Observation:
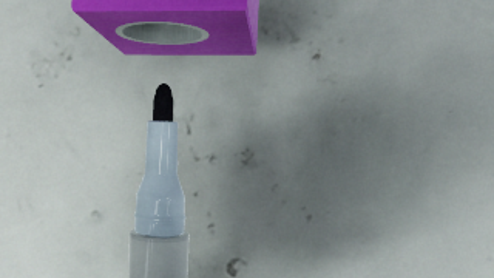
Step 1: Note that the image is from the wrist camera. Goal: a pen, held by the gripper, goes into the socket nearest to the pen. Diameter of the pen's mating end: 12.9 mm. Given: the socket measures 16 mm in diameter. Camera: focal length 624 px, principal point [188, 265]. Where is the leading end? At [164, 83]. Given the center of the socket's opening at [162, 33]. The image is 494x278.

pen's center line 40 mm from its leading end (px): [158, 272]
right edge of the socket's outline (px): [202, 35]
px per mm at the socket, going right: 5.0
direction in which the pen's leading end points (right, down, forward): [0.04, -0.97, -0.24]
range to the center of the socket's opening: 13.3 cm
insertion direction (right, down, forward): [0.03, -0.99, -0.13]
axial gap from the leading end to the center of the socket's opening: 9.2 mm
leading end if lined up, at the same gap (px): [161, 81]
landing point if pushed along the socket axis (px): [165, 36]

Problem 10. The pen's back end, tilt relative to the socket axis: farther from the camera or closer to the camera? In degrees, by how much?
farther, 6.6°

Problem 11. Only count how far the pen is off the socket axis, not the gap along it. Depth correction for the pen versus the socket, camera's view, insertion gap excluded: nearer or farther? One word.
nearer

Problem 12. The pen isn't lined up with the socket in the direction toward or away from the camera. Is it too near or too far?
Too far
